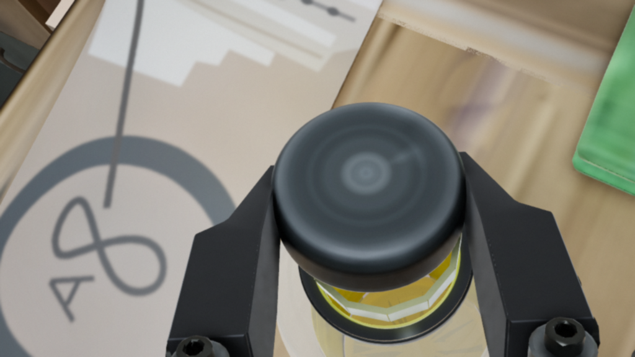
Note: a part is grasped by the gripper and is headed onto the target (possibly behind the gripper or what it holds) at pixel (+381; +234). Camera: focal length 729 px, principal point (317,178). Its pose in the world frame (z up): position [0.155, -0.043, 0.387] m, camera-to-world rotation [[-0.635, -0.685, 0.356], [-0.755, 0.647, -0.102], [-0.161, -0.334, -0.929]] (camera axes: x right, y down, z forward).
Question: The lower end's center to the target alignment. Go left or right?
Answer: Right
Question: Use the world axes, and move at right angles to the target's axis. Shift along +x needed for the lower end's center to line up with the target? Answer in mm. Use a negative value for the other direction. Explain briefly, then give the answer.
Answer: Move right ≈ 0.7 mm, along [-0.42, -0.91, 0.00]
Move farther from the camera ≈ -5.5 mm, along [0.91, -0.42, 0.00]
x: 0.7 × -0.42 + -5.5 × 0.91 = -5.3 mm
So: -5.3
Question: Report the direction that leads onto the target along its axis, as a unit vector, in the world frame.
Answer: [0.00, 0.00, -1.00]
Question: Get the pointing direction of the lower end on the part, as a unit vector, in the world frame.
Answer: [-0.12, 0.17, -0.98]
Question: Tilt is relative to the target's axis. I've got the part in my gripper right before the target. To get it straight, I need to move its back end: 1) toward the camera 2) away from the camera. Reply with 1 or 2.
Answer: 1
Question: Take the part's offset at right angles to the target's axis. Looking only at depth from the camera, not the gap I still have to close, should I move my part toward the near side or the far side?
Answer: Toward the near side.
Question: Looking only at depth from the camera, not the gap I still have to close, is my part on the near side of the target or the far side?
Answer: It's on the far side.
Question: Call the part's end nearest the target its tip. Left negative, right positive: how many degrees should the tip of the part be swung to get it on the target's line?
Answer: 6°
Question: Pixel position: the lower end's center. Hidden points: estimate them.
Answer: (369,205)
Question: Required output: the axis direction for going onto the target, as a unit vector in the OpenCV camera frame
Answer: [0.16, 0.33, 0.93]
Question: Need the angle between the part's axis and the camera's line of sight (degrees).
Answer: 29 deg
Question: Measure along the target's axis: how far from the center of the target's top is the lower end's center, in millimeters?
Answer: 5.3 mm
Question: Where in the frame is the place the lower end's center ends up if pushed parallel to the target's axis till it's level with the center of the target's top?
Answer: (371,212)
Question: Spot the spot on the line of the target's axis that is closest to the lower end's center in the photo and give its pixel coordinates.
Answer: (379,227)
